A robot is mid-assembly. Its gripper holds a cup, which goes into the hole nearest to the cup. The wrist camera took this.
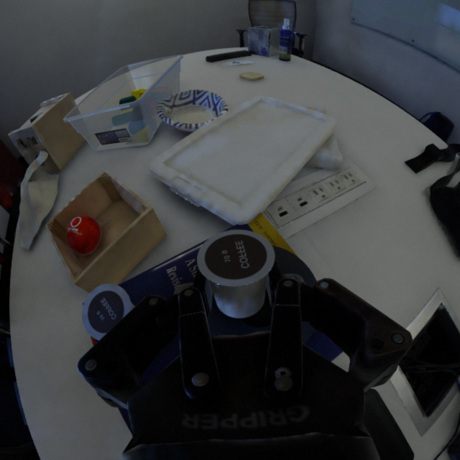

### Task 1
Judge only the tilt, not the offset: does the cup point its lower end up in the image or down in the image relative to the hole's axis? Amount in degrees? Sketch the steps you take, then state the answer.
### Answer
Lower end at (240, 297)
30 mm back along its center line: (237, 272)
If it were straight, that would be at (239, 285)
The difference has a component of 13.8 px up in the image
At about 1.44 px/mm, that's 13.8 / 1.44 = 9.6 mm
Its top leans asin(9.6 / 30) = 19° that way, so its lower end points down in the image
Answer: down, 19°
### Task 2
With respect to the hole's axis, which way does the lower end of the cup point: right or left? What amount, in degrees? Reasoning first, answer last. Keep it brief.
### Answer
Lower end at (240, 297)
30 mm back along its center line: (237, 272)
If it were straight, that would be at (239, 285)
The difference has a component of 1.9 px left
At about 1.54 px/mm, that's 1.9 / 1.54 = 1.2 mm
Its top leans asin(1.2 / 30) = 2° that way, so its lower end points right
Answer: right, 2°
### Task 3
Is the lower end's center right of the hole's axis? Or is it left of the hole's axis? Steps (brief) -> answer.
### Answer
Lower end at (240, 297), hole at (260, 299)
Gap along the axis ≈ 6.7 mm
Pushed straight in, it lands at (240, 299)
Its miss has a component of 19.7 px left
Scale that way ≈ 1.27 px/mm
Offset = 19.7 / 1.27 = 15.5 mm
Answer: left
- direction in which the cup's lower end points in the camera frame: [0.09, 0.77, 0.63]
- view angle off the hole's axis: 15°
